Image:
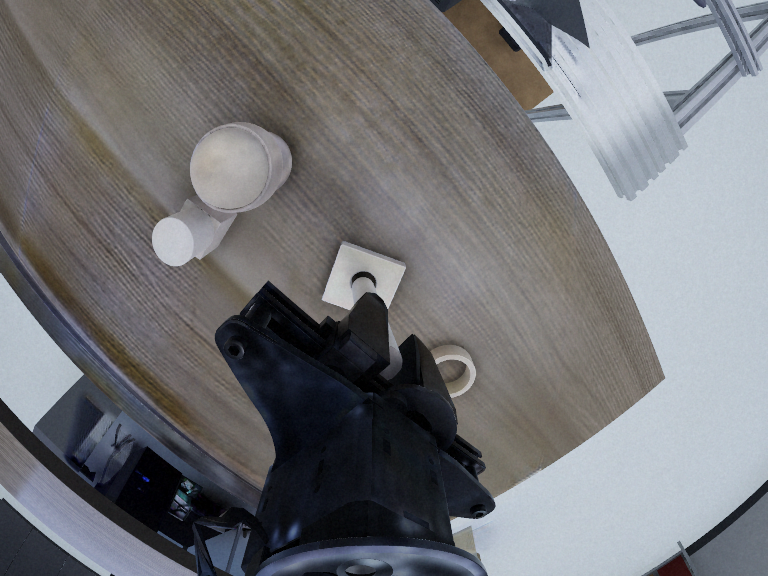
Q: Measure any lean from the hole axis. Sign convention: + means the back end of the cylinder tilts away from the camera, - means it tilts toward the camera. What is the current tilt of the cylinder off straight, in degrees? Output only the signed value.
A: -9

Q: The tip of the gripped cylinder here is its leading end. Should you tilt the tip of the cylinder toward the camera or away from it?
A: toward

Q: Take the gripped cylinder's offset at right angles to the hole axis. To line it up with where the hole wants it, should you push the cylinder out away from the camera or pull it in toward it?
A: Pull in
